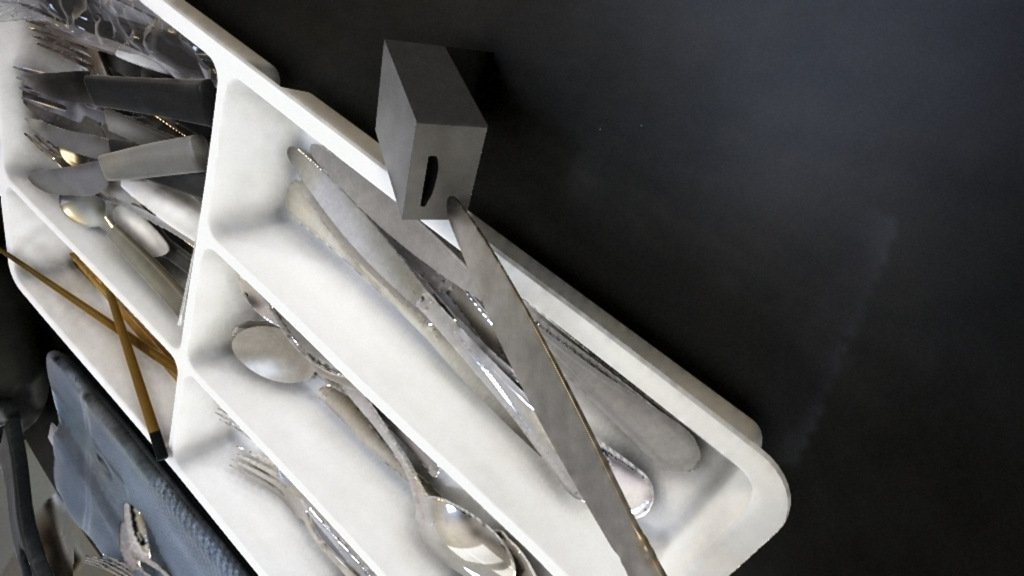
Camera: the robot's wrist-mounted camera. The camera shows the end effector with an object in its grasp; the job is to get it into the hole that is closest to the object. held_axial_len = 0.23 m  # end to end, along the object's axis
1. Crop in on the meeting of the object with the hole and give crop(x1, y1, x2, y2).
crop(280, 90, 580, 390)
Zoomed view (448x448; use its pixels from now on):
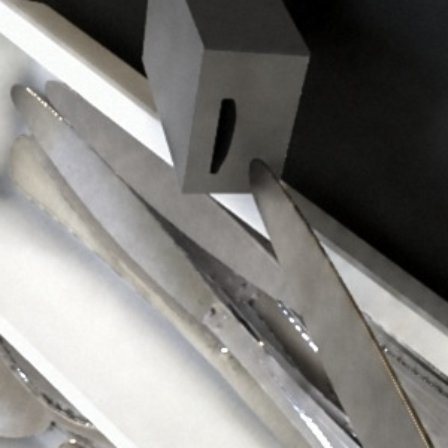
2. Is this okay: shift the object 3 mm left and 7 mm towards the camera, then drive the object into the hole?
Not yet. Swing the object's tail end 5° left, pivoting on its leading end. Then make that move, and slide it straight in.
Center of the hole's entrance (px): (224, 137)
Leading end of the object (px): (251, 165)
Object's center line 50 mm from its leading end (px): (339, 326)
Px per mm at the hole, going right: 4.9
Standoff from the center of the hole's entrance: 2 mm
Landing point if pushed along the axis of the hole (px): (248, 158)
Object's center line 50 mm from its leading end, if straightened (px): (319, 340)
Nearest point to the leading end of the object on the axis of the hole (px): (226, 144)
